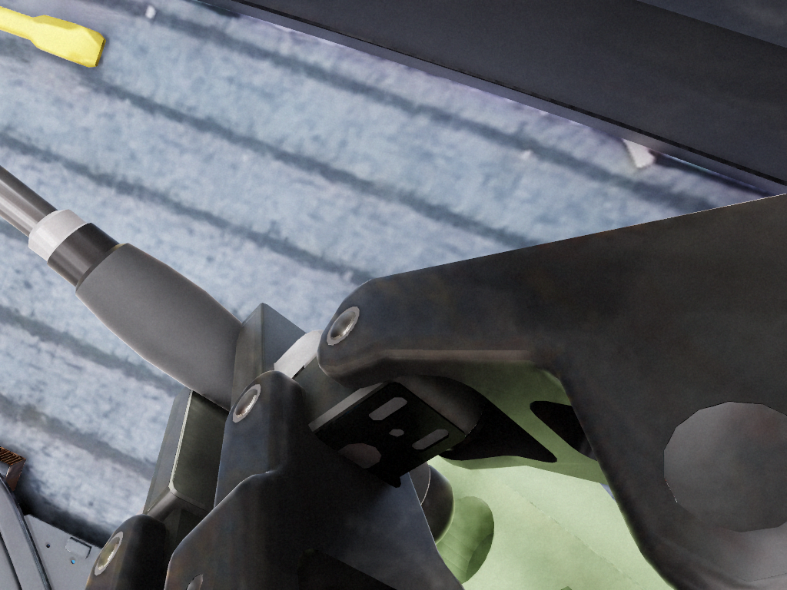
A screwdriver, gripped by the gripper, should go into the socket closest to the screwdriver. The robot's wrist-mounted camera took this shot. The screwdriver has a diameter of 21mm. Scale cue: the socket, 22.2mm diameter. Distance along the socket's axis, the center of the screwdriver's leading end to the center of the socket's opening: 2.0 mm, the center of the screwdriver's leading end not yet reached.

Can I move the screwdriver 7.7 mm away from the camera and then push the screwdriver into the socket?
Not yet. That move goes the wrong way. Swing the screwdriver's back end 3° toward the camera, pivoting on its leading end. Shift the screwdriver 7.7 mm toward the camera. Then guide it straight in.
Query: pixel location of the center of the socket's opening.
(457, 539)
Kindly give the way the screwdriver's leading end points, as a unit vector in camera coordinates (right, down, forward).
[0.71, 0.65, 0.27]
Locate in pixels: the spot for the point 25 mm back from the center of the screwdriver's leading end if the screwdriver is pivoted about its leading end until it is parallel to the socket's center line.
(366, 470)
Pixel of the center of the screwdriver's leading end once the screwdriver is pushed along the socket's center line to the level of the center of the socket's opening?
(441, 526)
